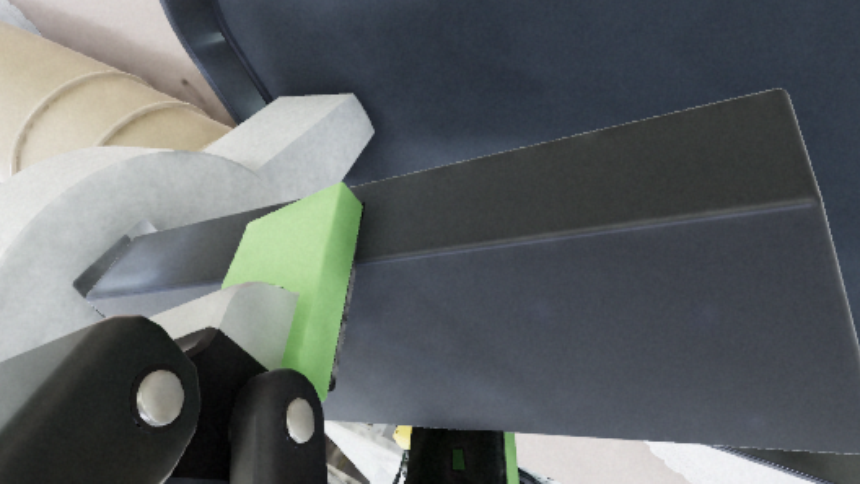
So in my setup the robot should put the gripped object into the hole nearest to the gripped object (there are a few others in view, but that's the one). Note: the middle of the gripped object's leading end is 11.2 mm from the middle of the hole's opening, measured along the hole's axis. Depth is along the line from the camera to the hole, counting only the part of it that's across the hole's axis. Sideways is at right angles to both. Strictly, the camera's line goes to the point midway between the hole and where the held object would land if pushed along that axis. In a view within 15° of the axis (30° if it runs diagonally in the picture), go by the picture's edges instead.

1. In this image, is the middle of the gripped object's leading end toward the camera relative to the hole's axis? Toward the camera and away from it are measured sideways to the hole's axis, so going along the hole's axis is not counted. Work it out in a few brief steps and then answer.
Leading end at (187, 329), hole at (176, 320)
Gap along the axis ≈ 11.2 mm
Pushed straight in, it lands at (167, 320)
Its miss has a component of 7.5 px toward the camera
Scale that way ≈ 2.93 px/mm
Offset = 7.5 / 2.93 = 2.6 mm
Answer: yes

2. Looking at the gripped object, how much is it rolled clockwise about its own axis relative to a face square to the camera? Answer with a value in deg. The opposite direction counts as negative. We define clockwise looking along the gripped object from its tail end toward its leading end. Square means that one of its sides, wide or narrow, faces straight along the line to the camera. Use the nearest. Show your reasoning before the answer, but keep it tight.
Across its leading end, its midline runs from (165, 363) to (207, 297)
Square to the camera, that would run from (185, 368) to (189, 291)
So it's rolled about 36° clockwise
Answer: 36

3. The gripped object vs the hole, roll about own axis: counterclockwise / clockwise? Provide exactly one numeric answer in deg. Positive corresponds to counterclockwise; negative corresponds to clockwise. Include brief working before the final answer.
Across its leading end, its midline runs from (165, 363) to (207, 297)
Matched to the hole, that would run from (163, 361) to (208, 299)
So it's rolled about 3° counterclockwise
Answer: 3

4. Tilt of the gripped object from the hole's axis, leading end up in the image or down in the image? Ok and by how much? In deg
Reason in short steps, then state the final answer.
Leading end at (187, 329)
50 mm back along its center line: (314, 319)
If it were straight, that would be at (300, 381)
The difference has a component of 61.4 px up in the image
At about 4.72 px/mm, that's 61.4 / 4.72 = 13.0 mm
Its tail end leans asin(13.0 / 50) = 15° that way, so its leading end points down in the image
Answer: down, 15°

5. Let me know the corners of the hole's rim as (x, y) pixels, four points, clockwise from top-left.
(67, 286), (144, 216), (259, 345), (205, 414)

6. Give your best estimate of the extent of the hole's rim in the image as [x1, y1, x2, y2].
[67, 216, 259, 414]

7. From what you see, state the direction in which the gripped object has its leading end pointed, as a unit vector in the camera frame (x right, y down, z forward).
[-0.82, 0.23, 0.53]

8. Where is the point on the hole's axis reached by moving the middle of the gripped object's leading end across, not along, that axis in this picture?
(196, 328)
